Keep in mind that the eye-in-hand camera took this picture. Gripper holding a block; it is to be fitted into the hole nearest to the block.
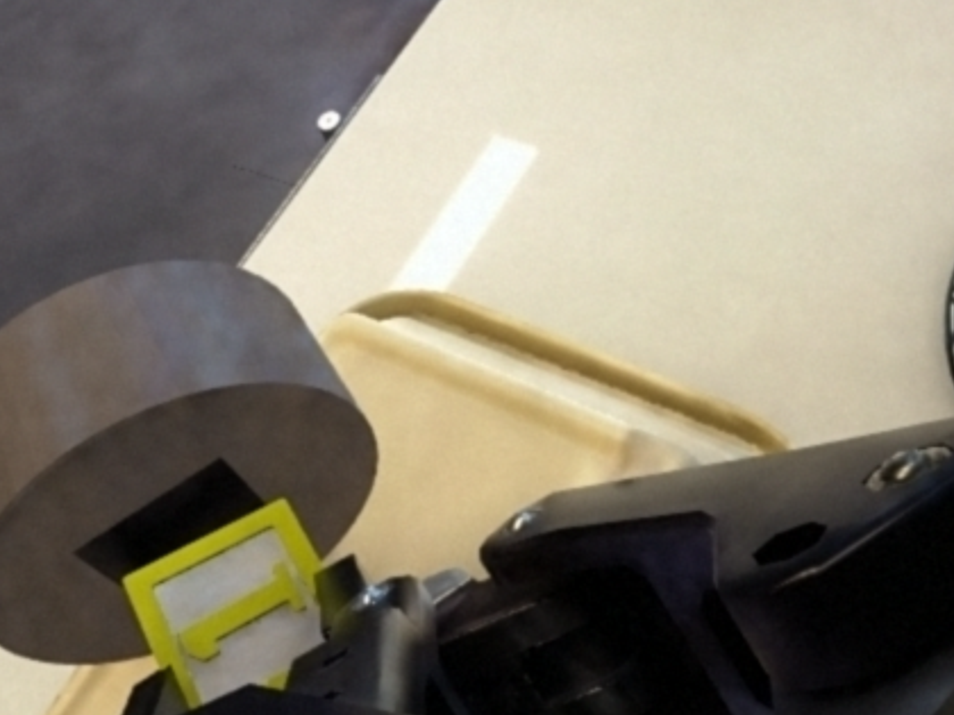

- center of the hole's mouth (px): [186, 539]
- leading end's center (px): [221, 576]
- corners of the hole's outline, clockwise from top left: [71, 552], [220, 456], [288, 527], [155, 611]
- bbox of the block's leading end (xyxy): [121, 496, 307, 648]
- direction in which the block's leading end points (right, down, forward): [-0.41, -0.67, 0.62]
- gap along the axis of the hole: 16.0 mm
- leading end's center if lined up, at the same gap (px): [218, 611]
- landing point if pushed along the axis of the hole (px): [188, 504]

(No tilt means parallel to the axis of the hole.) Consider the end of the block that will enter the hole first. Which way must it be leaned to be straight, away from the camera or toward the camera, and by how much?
Away from the camera, 2°

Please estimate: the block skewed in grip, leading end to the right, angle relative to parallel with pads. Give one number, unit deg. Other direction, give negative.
0

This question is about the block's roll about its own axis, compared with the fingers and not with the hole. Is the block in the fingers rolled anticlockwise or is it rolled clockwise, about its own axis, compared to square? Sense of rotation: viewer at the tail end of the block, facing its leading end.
clockwise

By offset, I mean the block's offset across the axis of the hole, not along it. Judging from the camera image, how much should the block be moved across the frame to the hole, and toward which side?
3.0 mm toward the left

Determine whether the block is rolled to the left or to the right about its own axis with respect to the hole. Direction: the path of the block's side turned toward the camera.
right

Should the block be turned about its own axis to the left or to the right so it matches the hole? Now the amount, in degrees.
left, 13 deg

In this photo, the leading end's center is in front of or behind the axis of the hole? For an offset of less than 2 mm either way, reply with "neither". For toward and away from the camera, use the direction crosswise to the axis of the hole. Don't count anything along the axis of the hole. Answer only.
in front

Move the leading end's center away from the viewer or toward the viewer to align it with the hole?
away
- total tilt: 2 deg
